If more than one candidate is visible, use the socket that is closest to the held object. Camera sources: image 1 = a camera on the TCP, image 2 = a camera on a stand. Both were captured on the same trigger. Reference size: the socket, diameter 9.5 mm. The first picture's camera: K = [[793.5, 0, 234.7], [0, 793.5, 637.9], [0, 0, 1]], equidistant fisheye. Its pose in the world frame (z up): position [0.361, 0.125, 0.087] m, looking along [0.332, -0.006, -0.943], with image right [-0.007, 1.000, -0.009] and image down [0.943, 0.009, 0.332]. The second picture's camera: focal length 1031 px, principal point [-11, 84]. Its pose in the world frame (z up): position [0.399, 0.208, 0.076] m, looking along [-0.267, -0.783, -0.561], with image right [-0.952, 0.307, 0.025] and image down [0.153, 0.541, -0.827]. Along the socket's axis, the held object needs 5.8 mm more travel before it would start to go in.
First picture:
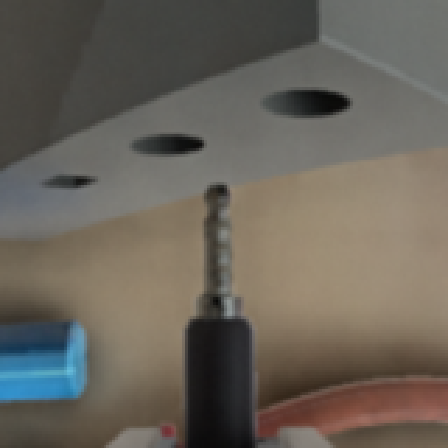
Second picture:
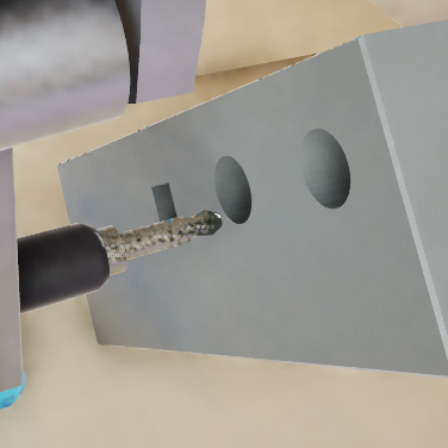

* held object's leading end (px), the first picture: [217, 183]
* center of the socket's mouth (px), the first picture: [167, 145]
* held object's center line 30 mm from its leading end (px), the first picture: [219, 418]
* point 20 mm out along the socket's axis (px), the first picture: [169, 296]
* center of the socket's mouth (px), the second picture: [232, 189]
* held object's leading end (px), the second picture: [219, 219]
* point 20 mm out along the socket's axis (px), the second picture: [98, 219]
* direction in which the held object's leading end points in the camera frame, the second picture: [0.95, -0.22, 0.23]
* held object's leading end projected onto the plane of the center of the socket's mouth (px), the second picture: [258, 210]
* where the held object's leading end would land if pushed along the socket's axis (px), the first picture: [217, 140]
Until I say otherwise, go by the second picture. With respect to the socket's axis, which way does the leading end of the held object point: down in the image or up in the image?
up
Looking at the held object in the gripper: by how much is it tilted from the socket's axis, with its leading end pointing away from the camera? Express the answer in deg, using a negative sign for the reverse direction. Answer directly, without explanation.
-3.4
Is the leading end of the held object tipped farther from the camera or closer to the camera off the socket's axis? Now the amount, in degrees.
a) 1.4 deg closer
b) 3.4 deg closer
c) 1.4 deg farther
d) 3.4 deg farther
b
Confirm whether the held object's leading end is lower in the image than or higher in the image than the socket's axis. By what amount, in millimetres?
lower, 3.4 mm
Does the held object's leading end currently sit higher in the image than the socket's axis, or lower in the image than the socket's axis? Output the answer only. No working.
lower
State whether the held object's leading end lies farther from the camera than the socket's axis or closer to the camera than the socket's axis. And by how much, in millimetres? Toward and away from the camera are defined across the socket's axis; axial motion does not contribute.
closer, 5.4 mm
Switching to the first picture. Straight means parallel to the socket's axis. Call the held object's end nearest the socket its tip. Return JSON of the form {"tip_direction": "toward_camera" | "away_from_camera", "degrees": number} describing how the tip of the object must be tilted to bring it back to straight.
{"tip_direction": "away_from_camera", "degrees": 4.3}
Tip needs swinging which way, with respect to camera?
Away from the camera.
